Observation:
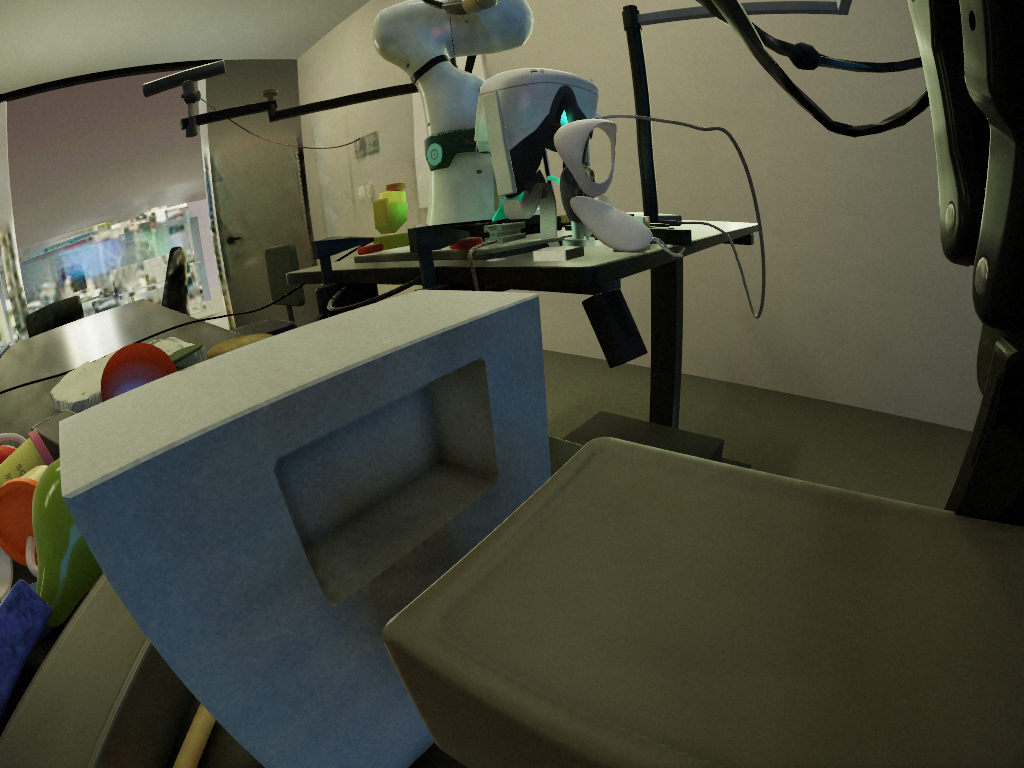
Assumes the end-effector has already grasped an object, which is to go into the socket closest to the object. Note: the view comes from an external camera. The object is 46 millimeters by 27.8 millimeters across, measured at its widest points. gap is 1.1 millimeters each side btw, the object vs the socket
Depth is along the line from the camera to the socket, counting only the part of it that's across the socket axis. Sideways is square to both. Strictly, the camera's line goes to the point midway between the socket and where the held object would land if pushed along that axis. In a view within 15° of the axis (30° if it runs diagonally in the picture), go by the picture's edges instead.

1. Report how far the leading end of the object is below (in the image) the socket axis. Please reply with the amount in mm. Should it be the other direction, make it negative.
9.3
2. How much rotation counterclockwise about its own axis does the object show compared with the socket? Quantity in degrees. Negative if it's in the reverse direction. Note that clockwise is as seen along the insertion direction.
1
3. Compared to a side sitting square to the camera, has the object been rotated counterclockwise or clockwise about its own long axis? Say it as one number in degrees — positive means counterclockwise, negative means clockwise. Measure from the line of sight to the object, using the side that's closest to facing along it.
-35
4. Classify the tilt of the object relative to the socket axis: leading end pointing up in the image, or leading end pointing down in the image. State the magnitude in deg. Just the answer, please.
Up, 1 deg
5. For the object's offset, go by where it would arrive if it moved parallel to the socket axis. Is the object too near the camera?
Yes
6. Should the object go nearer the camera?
No
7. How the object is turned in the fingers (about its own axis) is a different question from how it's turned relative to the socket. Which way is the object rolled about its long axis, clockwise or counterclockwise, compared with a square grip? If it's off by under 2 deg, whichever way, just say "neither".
neither
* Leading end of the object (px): [517, 584]
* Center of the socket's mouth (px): [410, 475]
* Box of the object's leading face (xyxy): [370, 429, 593, 740]
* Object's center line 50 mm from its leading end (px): [871, 701]
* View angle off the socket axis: 46 deg
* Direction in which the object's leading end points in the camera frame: [-0.80, -0.16, 0.57]
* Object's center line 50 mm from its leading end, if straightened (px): [873, 696]
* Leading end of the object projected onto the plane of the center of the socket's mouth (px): [385, 520]
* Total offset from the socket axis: 9.3 mm
